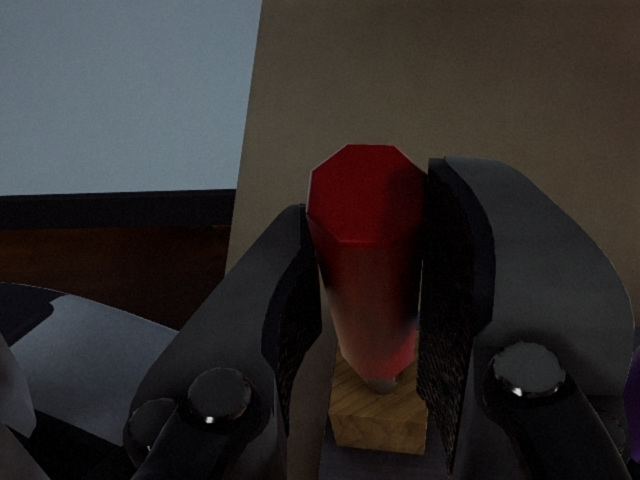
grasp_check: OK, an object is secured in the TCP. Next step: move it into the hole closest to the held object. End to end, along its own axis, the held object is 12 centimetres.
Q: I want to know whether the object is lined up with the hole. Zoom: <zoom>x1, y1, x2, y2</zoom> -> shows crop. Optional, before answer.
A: <zoom>300, 330, 440, 470</zoom>
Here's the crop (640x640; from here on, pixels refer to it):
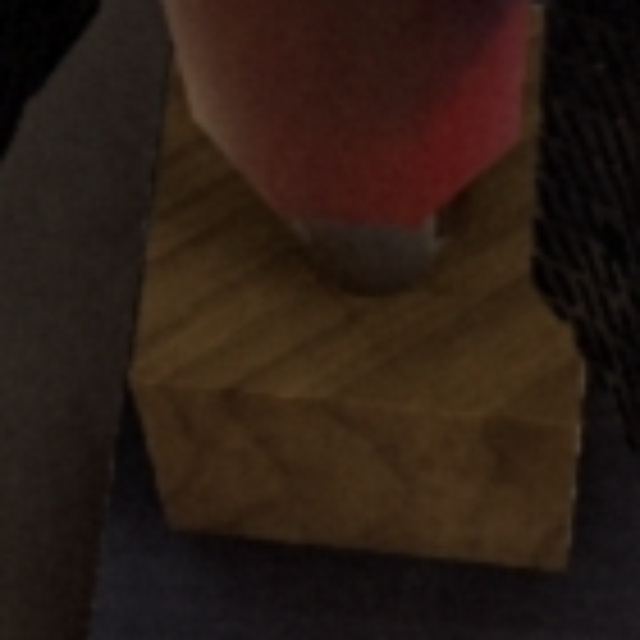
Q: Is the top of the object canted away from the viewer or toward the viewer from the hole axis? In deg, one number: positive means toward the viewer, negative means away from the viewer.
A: 8
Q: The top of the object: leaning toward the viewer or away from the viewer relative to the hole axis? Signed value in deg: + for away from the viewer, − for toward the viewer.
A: -8
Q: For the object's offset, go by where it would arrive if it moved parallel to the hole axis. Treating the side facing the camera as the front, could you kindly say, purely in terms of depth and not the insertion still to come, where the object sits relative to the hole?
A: In front of it
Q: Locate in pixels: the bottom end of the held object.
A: (372, 238)
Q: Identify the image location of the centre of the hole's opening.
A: (371, 190)
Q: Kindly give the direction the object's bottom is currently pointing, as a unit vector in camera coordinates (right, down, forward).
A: [0.10, 0.43, 0.90]
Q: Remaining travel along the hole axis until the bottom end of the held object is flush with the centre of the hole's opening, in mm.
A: 1 mm
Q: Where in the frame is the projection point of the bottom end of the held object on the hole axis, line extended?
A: (371, 184)
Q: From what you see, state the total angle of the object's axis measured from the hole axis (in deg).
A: 8°
